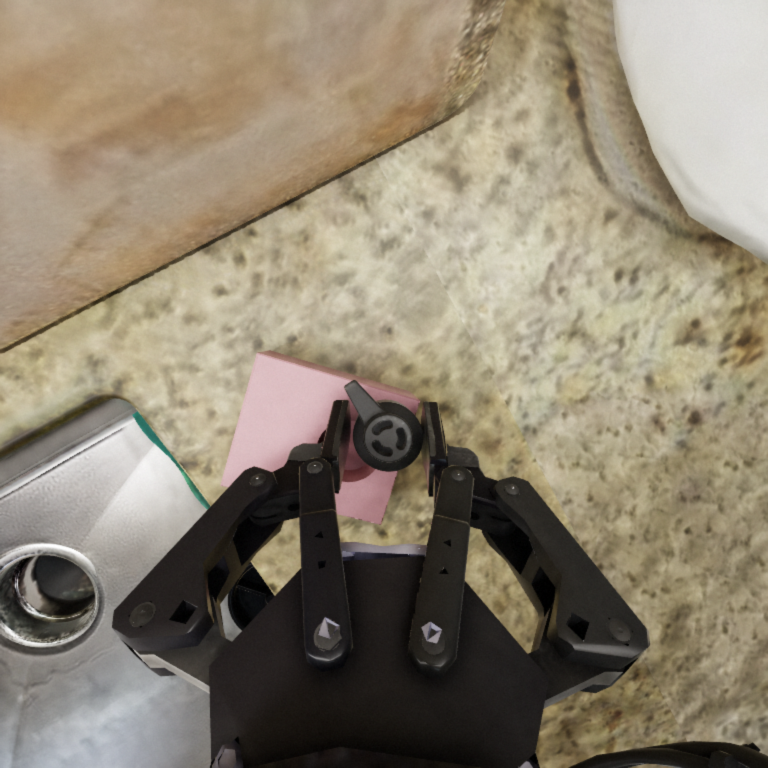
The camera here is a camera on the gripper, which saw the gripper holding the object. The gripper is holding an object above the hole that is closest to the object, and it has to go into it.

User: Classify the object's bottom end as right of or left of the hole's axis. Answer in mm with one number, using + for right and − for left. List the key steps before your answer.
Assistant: Leading end at [386, 430], hole at [349, 451]
Gap along the axis ≈ 3.3 mm
Pushed straight in, it lands at [385, 428]
Its miss has a component of 40.8 px right
Scale that way ≈ 2.0 px/mm
Offset = 40.8 / 2.0 = 20.4 mm
Final answer: 20.4
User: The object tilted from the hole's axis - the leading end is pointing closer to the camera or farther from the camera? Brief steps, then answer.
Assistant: Leading end at [386, 430]
30 mm back along its center line: [389, 437]
If it were straight, that would be at [394, 446]
The difference has a component of 10.0 px closer to the camera
At about 2.32 px/mm, that's 10.0 / 2.32 = 4.3 mm
Its rear end leans asin(4.3 / 30) = 8° that way, so its leading end points farther from the camera
Final answer: Farther
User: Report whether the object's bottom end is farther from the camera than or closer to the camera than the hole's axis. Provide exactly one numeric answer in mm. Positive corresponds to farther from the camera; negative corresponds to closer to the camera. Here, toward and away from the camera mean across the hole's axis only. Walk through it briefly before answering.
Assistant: Leading end at [386, 430], hole at [349, 451]
Gap along the axis ≈ 3.3 mm
Pushed straight in, it lands at [385, 428]
Its miss has a component of 12.9 px closer to the camera
Scale that way ≈ 1.94 px/mm
Offset = 12.9 / 1.94 = 6.6 mm
Final answer: -6.6
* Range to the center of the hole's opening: 20.3 cm
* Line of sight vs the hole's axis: 16 degrees
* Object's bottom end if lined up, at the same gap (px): [349, 453]
